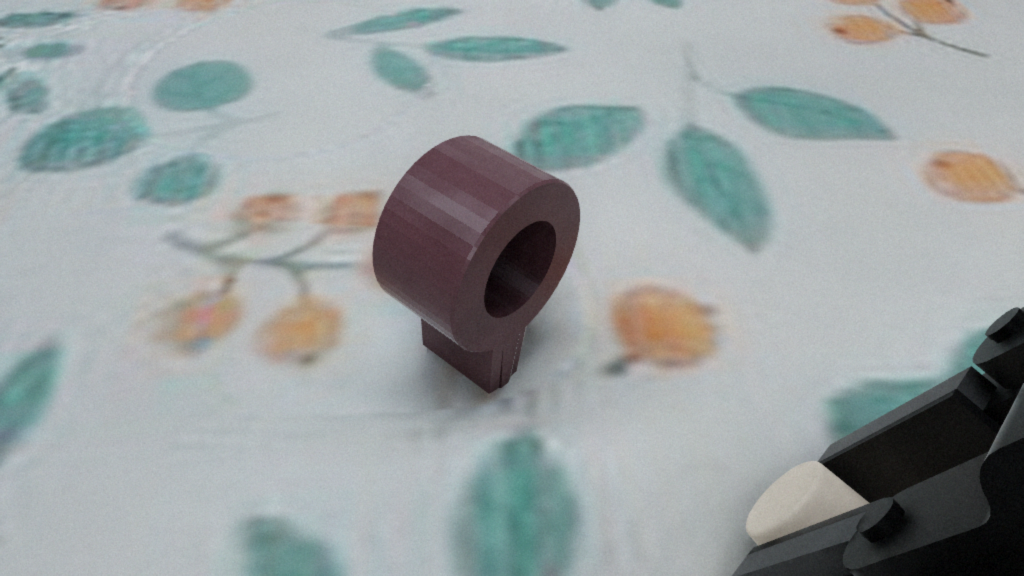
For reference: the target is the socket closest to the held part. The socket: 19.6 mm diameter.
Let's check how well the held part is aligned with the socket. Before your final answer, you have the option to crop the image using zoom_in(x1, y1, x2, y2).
zoom_in(360, 16, 920, 576)
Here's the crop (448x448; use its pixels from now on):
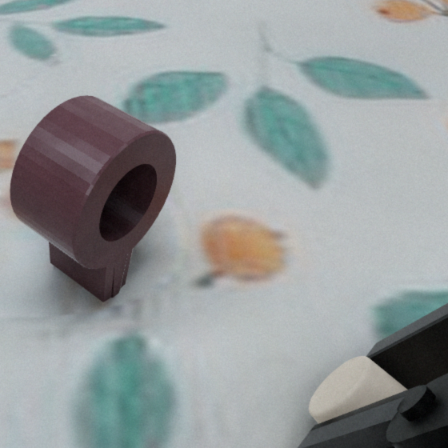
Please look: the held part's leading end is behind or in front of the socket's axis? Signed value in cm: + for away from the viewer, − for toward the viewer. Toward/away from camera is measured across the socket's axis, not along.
1.09
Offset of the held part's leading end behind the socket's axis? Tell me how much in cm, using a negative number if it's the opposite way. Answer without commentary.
1.09
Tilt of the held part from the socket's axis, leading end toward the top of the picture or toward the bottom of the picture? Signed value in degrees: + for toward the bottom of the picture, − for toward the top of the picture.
-12
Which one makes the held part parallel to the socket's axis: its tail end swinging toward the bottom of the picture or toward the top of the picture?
Up
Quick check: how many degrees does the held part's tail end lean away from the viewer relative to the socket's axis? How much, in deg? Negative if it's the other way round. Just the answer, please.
19
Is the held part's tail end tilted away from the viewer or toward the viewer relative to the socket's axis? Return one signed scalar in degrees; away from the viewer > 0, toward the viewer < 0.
19
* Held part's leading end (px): [336, 383]
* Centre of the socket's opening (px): [129, 203]
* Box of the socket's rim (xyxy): [99, 163, 156, 241]
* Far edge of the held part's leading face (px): [329, 373]
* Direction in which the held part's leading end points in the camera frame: [-0.70, -0.70, 0.14]
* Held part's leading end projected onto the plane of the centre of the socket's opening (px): [127, 244]
